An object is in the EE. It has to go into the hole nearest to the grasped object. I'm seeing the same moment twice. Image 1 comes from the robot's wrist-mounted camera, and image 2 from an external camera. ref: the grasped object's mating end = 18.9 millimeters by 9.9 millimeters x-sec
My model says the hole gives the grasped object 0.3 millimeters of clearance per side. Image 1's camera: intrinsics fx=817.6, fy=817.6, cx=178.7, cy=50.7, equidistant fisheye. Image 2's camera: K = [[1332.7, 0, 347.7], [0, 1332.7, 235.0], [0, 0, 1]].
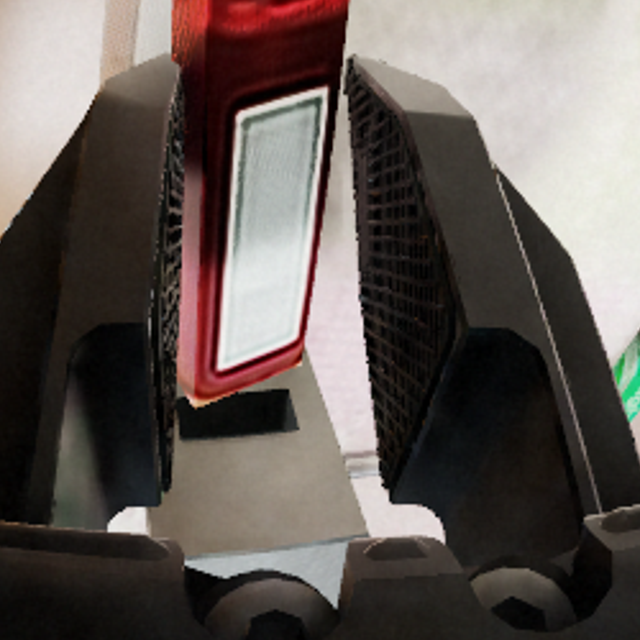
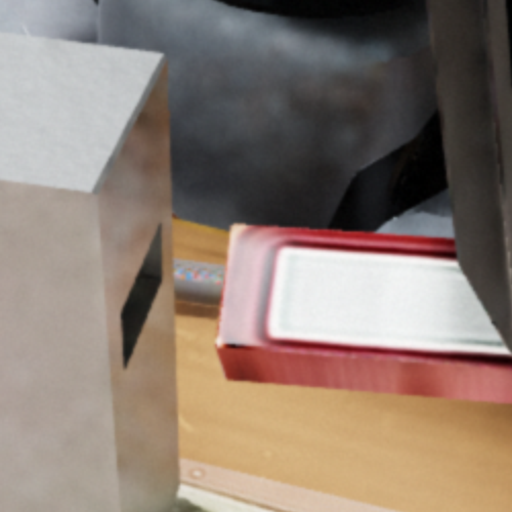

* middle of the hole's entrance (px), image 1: (236, 414)
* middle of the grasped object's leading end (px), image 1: (235, 369)
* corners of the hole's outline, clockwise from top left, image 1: (174, 397), (288, 387), (300, 430), (180, 442)
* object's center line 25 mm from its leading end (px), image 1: (243, 250)
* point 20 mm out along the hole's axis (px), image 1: (241, 323)
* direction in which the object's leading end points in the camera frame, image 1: [0.00, 0.90, 0.44]
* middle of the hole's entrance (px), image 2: (143, 294)
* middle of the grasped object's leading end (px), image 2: (222, 301)
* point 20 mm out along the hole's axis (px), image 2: (289, 316)
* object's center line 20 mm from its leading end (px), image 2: (370, 310)
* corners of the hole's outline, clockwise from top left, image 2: (160, 220), (163, 278), (124, 372), (120, 313)
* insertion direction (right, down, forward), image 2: [-0.99, -0.14, 0.08]
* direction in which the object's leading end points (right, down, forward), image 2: [-0.99, -0.06, 0.14]
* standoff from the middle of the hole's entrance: 10.8 mm
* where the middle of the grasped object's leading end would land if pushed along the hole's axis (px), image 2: (144, 289)
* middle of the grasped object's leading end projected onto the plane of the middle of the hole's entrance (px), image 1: (233, 416)
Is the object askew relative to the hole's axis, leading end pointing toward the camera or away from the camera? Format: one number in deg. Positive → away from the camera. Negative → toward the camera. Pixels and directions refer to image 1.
+5.8
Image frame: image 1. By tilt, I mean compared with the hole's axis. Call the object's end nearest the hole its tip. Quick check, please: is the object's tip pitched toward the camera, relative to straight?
No
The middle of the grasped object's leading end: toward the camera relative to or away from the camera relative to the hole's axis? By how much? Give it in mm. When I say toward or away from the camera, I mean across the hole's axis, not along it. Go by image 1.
0.5 mm toward
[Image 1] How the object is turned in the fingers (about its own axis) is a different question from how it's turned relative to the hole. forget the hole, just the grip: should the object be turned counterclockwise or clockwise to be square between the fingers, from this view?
clockwise
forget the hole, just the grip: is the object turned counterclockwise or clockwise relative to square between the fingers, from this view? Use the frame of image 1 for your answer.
counterclockwise
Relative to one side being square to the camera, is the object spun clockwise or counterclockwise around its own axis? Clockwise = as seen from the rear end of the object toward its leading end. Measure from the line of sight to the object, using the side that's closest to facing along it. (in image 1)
counterclockwise
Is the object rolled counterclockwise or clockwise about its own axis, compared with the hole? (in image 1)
counterclockwise
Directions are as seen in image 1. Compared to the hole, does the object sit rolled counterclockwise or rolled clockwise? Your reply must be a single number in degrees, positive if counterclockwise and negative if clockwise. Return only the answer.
+19.3
